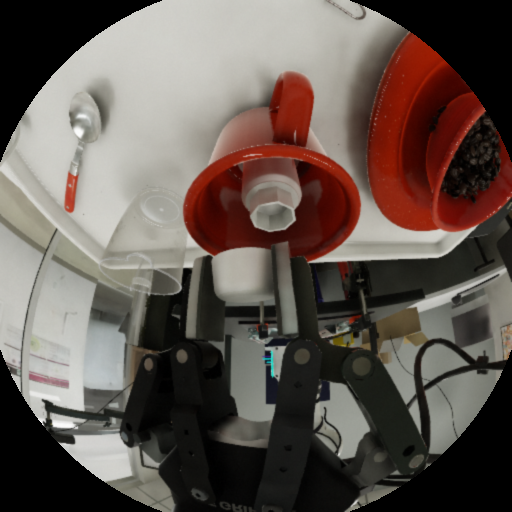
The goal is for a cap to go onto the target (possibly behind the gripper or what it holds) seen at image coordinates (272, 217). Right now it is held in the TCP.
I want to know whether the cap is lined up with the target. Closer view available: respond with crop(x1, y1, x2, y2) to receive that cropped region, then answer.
crop(170, 170, 350, 350)
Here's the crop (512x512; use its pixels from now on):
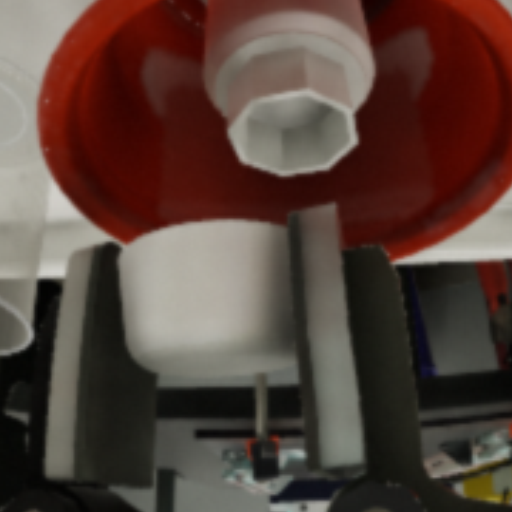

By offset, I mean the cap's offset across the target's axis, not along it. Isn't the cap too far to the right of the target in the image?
No

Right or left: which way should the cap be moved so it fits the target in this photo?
right

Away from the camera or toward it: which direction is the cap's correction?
Away from the camera.

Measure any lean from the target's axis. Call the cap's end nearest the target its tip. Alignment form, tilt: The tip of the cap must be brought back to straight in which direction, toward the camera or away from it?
The tip must be brought back 8° away from the camera.

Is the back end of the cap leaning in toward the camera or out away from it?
away
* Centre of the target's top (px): [292, 136]
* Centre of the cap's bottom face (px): [217, 261]
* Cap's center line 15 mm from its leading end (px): [222, 352]
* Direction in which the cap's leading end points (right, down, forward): [-0.07, -0.93, 0.37]
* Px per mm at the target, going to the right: 5.1

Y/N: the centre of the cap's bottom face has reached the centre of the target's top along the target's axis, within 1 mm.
No
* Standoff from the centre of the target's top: 29 mm
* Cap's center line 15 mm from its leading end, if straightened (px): [215, 349]
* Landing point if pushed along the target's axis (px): [221, 125]
